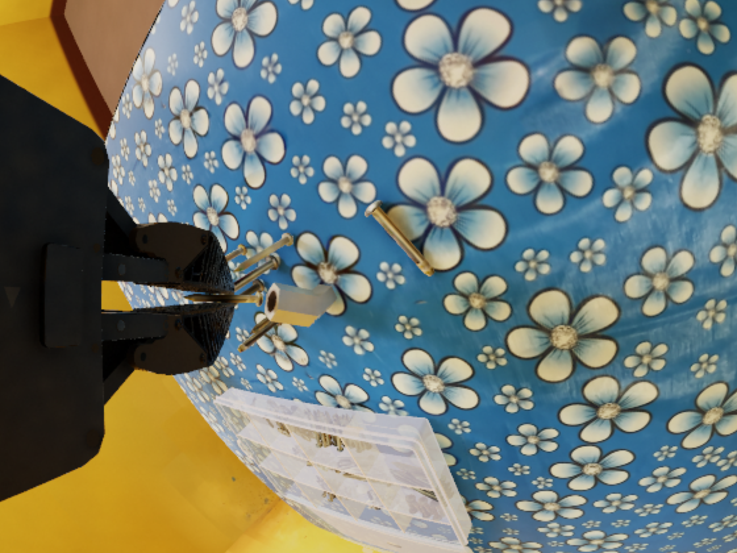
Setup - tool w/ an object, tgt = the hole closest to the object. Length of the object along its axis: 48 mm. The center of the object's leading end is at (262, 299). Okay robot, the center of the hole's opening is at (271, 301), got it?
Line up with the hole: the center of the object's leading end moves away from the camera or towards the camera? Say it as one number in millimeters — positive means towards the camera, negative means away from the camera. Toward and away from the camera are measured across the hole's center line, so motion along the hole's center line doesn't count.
3.1
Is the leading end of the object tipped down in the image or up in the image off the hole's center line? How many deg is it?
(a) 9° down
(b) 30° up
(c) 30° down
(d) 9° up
d
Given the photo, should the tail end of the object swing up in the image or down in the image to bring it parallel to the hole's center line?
Up
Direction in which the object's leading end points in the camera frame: [0.83, 0.07, 0.55]
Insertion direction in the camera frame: [0.81, 0.23, 0.54]
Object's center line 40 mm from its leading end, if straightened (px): (198, 286)
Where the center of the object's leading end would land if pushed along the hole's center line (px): (269, 300)
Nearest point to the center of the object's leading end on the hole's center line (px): (263, 299)
